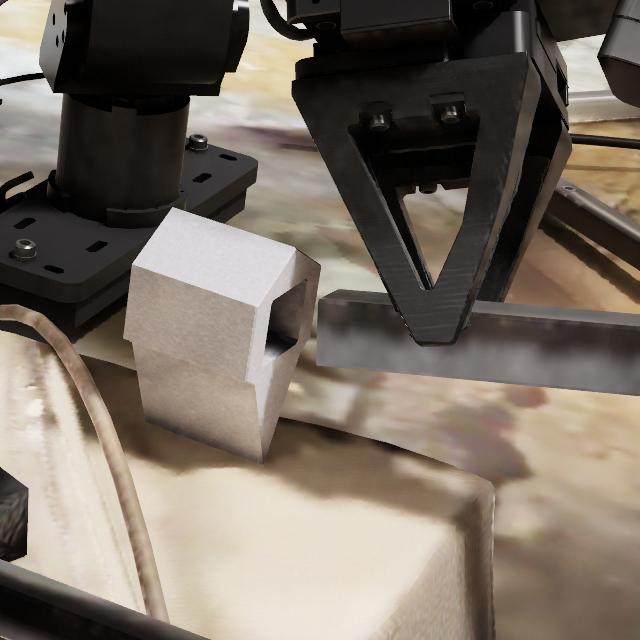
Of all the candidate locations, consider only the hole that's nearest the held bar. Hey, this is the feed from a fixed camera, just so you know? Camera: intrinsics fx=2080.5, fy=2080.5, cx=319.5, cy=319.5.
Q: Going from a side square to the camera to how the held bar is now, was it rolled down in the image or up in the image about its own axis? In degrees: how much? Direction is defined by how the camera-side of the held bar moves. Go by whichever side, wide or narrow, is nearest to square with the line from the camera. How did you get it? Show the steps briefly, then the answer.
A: Across its leading end, its midline runs from (327, 359) to (329, 293)
Square to the camera, that would run from (325, 360) to (331, 293)
So it's rolled about 11° down in the image
So: down, 11°

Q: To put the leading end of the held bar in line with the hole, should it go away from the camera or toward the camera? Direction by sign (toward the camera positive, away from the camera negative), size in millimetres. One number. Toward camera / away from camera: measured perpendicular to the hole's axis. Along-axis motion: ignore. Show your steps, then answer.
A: Leading end at (328, 326), hole at (285, 322)
Gap along the axis ≈ 11.5 mm
Pushed straight in, it lands at (293, 314)
Its miss has a component of 5.3 px away from the camera
Scale that way ≈ 1.25 px/mm
Offset = 5.3 / 1.25 = 4.2 mm
So: 4.2

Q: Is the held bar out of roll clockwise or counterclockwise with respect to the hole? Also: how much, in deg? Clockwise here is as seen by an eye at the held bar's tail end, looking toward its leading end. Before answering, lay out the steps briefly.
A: Across its leading end, its midline runs from (327, 359) to (329, 293)
Matched to the hole, that would run from (328, 357) to (327, 295)
So it's rolled about 10° clockwise
So: clockwise, 10°

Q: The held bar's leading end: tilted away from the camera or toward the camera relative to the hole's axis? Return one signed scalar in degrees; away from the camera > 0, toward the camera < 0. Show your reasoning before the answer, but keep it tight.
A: If it were straight, the held bar would be seen about 70° from end-on
It's seen about 73° from end-on
Its tail end leans 73 - 70 = 3° away from the camera, so its leading end points toward the camera
So: -3

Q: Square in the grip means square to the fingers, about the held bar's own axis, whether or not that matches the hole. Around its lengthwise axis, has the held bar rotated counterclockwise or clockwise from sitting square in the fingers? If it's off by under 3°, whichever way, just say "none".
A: counterclockwise

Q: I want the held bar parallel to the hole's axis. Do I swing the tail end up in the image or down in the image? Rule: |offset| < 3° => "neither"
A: down

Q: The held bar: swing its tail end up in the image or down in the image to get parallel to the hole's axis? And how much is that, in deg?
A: down, 13°
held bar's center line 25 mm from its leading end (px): (410, 334)
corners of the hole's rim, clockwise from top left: (271, 301), (307, 277), (297, 343), (261, 368)
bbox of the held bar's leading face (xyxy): [315, 288, 339, 366]
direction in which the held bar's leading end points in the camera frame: [-0.95, -0.08, 0.30]
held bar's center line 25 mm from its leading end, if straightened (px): (404, 352)
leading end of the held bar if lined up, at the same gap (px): (319, 334)
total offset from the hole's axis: 5.2 mm
